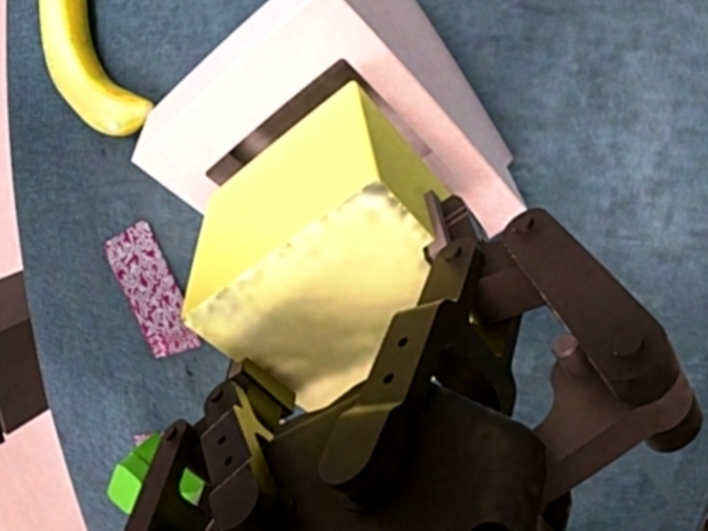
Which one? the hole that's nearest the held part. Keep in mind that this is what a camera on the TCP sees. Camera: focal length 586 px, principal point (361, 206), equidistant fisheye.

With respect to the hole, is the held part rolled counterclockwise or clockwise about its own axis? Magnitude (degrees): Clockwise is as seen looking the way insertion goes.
2° clockwise

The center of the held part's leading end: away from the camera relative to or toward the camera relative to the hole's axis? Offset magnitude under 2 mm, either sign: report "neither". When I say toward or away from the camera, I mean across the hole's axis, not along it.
Away

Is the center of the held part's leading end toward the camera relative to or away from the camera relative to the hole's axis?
Away

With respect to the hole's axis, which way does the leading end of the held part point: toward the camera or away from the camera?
Away

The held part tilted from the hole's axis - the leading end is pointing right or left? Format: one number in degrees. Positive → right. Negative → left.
0
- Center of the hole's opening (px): (332, 174)
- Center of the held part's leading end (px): (338, 203)
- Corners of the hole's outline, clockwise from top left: (202, 173), (342, 55), (457, 177), (325, 266)
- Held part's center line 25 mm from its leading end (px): (342, 240)
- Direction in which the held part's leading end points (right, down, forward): [-0.09, -0.52, 0.85]
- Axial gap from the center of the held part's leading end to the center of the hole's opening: 14 mm
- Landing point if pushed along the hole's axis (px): (335, 181)
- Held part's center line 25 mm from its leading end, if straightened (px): (343, 248)
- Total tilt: 8°
